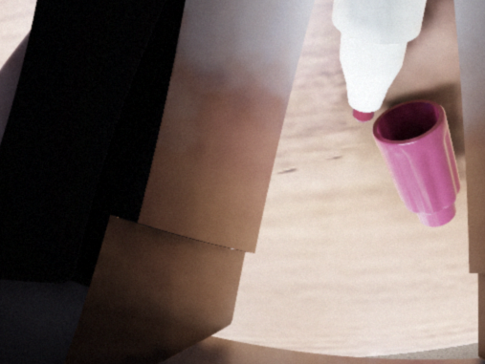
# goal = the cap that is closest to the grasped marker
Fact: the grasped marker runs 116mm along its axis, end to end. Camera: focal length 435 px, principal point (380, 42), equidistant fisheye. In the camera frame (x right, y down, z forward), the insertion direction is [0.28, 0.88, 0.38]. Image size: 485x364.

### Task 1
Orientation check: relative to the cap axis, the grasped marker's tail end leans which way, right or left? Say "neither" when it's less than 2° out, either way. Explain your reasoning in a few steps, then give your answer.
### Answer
Leading end at (362, 119)
20 mm back along its center line: (373, 41)
If it were straight, that would be at (332, 40)
The difference has a component of 38.3 px right
At about 4.97 px/mm, that's 38.3 / 4.97 = 7.7 mm
Its tail end leans asin(7.7 / 20) = 23° that way, so its leading end points left
So: right

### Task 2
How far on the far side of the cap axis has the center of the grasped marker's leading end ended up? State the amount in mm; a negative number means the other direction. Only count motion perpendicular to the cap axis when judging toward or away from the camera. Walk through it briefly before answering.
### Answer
Leading end at (362, 119), cap at (407, 120)
Gap along the axis ≈ 2.7 mm
Pushed straight in, it lands at (366, 129)
Its miss has a component of 5.5 px farther from the camera
Scale that way ≈ 2.39 px/mm
Offset = 5.5 / 2.39 = 2.3 mm
So: 2.3

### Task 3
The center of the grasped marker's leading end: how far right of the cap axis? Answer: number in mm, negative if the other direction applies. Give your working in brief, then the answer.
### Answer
Leading end at (362, 119), cap at (407, 120)
Gap along the axis ≈ 2.7 mm
Pushed straight in, it lands at (366, 129)
Its miss has a component of 42.4 px left
Scale that way ≈ 4.47 px/mm
Offset = 42.4 / 4.47 = 9.5 mm
So: -9.5

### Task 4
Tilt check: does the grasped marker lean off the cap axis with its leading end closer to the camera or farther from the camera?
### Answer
farther
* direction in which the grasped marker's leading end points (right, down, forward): [-0.13, 0.87, 0.48]
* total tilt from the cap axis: 25°
